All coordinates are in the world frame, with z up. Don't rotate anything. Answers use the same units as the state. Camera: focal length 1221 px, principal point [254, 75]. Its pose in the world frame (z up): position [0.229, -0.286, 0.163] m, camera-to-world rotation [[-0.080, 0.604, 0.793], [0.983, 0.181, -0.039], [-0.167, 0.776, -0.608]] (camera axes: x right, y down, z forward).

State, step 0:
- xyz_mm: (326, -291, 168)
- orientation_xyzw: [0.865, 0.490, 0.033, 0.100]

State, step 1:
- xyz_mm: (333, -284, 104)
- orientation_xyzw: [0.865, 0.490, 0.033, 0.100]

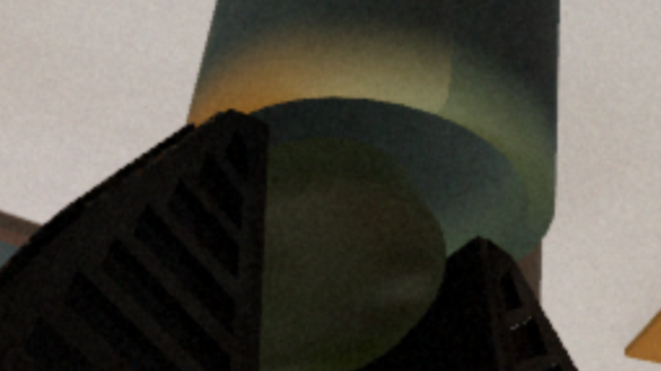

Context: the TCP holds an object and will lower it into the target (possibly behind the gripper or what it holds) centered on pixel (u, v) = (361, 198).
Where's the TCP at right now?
(333, -284, 104)
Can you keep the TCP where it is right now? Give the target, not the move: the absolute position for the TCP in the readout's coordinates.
(333, -284, 104)
